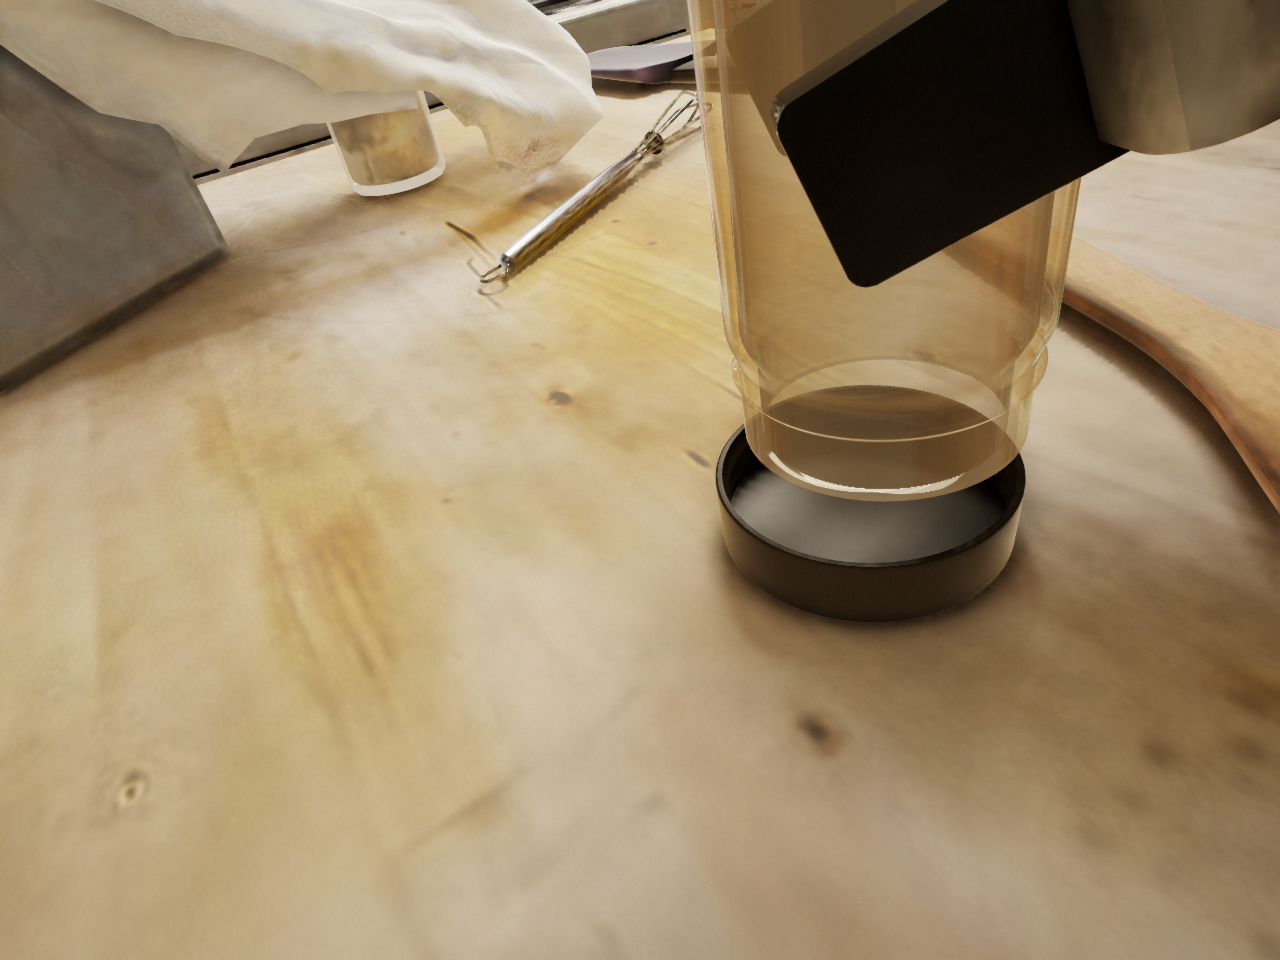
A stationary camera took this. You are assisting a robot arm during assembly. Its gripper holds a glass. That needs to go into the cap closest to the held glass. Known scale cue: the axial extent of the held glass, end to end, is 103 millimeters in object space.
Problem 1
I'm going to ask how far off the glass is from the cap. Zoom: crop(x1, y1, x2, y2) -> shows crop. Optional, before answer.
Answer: crop(490, 90, 1150, 750)
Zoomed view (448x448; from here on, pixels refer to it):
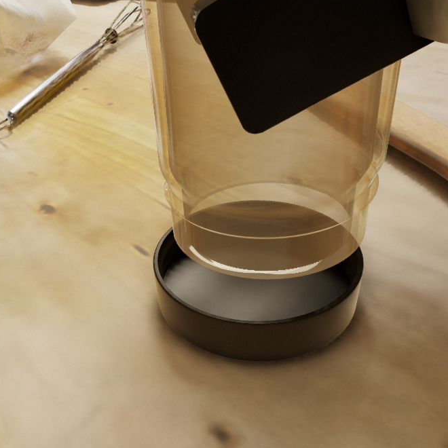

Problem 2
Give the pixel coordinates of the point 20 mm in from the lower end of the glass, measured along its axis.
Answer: [266, 146]

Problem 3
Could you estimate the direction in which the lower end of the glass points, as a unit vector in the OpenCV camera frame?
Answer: [0.17, 0.79, 0.59]

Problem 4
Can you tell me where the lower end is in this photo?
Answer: [264, 222]

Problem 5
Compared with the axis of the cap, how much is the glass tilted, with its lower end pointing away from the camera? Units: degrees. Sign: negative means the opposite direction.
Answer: -1.4

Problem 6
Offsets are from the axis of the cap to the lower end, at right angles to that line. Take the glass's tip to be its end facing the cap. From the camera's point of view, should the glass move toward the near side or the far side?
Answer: Toward the near side.

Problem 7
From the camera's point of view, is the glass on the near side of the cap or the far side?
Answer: The far side.

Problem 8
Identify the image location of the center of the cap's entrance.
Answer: [252, 253]

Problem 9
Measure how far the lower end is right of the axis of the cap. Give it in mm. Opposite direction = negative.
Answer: 2.6

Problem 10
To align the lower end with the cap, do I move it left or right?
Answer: left

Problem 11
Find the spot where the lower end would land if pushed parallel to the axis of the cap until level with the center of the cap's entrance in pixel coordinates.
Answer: [264, 241]

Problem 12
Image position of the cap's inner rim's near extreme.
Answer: [250, 321]

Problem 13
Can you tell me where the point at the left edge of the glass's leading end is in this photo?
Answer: [173, 223]

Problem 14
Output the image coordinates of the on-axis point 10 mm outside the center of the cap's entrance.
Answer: [253, 219]

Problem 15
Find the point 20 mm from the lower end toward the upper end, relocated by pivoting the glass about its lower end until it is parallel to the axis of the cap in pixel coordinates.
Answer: [266, 147]

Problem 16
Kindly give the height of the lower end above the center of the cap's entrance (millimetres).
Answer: 5.9 mm
